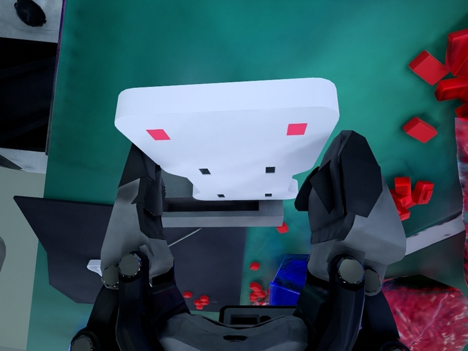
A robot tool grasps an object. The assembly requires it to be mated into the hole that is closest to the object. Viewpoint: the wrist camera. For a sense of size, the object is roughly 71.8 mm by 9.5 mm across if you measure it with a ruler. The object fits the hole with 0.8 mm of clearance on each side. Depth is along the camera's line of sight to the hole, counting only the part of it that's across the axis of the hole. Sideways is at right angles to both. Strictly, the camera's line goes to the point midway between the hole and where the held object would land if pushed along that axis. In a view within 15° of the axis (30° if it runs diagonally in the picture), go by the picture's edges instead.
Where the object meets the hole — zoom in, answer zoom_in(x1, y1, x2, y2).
zoom_in(90, 0, 370, 280)
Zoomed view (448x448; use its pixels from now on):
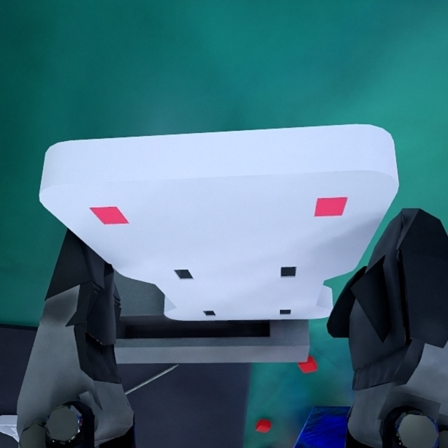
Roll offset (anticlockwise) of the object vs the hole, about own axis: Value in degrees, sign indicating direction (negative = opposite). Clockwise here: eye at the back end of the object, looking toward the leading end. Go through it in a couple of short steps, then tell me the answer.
Across its leading end, its midline runs from (179, 310) to (320, 308)
Matched to the hole, that would run from (179, 310) to (320, 308)
So it's rolled about 0°
=> 0
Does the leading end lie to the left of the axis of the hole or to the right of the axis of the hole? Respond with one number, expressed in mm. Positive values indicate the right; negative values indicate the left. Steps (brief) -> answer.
Leading end at (249, 309), hole at (189, 326)
Gap along the axis ≈ 2.4 mm
Pushed straight in, it lands at (249, 311)
Its miss has a component of 60.1 px to the right
Scale that way ≈ 2.17 px/mm
Offset = 60.1 / 2.17 = 27.7 mm
=> 27.7
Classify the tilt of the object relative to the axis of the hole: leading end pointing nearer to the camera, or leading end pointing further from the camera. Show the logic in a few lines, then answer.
Leading end at (249, 309)
50 mm back along its center line: (240, 276)
If it were straight, that would be at (236, 262)
The difference has a component of 13.1 px nearer to the camera
At about 2.62 px/mm, that's 13.1 / 2.62 = 5.0 mm
Its back end leans asin(5.0 / 50) = 6° that way, so its leading end points further from the camera
=> Further
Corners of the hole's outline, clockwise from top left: (115, 316), (269, 312), (269, 336), (112, 339)
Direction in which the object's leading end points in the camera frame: [0.10, 0.29, 0.95]
